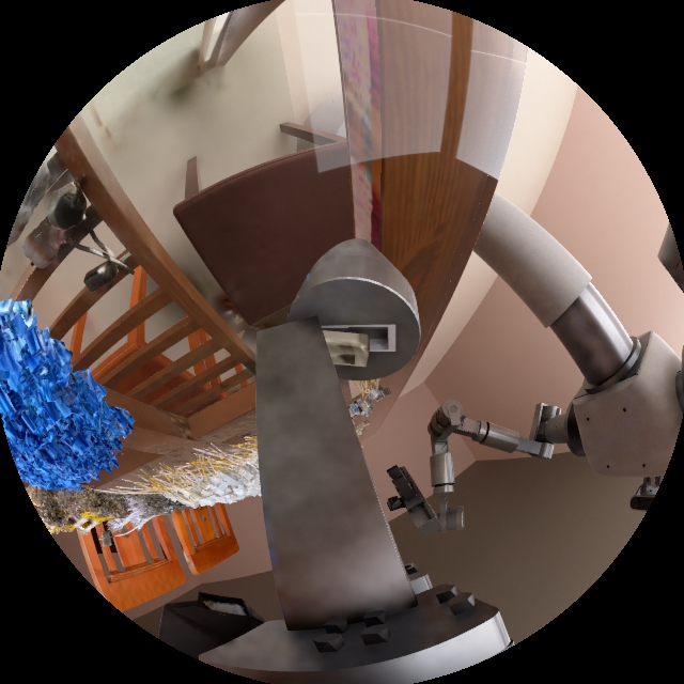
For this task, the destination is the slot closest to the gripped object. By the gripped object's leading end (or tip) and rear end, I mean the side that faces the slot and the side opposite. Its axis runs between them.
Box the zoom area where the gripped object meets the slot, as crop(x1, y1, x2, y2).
crop(250, 240, 420, 410)
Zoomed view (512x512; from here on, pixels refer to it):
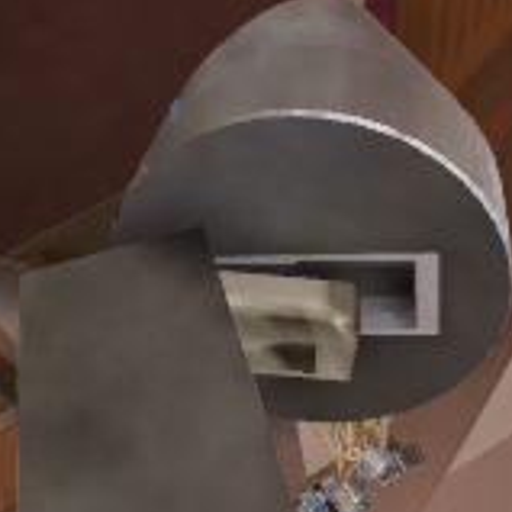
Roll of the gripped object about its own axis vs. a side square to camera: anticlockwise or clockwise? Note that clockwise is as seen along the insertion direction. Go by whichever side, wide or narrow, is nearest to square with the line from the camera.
Anticlockwise
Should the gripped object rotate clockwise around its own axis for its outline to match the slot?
No
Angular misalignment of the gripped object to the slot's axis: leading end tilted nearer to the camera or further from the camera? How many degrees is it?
0 deg
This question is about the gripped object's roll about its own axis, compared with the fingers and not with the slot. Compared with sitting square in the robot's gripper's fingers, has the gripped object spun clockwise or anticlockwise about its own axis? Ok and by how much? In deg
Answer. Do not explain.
10 deg clockwise
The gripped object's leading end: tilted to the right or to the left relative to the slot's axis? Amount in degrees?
4 deg left
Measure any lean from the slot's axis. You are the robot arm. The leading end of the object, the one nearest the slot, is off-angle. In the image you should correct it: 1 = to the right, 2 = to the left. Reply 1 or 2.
1
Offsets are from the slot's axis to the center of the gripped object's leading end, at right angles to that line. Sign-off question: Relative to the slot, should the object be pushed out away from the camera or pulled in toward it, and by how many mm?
In toward the camera, 2.1 mm
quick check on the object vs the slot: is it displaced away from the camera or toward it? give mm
away from the camera, 2.1 mm
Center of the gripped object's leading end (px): (250, 303)
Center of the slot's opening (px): (306, 297)
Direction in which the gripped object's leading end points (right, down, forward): [0.07, -0.69, 0.72]
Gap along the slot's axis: 1.4 mm
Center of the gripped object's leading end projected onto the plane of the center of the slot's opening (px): (252, 297)
